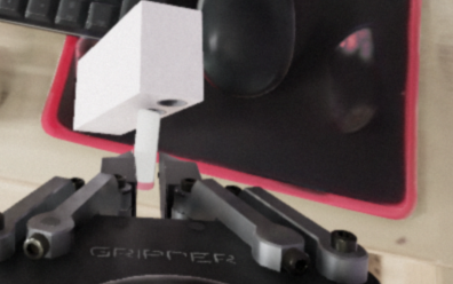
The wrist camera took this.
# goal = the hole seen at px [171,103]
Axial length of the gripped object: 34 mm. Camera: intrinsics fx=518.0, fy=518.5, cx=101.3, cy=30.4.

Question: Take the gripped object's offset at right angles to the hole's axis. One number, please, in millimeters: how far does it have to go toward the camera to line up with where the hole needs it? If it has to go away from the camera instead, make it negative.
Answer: +6 mm
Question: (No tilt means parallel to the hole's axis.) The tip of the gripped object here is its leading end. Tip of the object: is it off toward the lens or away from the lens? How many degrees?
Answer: Toward the lens, 15°
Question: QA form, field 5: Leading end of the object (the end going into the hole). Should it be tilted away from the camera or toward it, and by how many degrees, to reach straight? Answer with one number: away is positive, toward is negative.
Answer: 15°
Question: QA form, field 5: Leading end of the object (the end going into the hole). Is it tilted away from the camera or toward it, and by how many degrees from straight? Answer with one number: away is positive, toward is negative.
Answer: -15°
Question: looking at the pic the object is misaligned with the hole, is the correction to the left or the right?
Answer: to the right
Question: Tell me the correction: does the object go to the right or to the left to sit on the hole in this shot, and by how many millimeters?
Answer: To the right, 10 millimeters
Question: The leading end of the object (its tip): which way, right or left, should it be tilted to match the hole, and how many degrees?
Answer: Left, 5°
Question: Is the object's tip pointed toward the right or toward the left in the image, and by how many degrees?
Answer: Toward the right, 5°
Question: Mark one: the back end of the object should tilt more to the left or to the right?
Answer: right
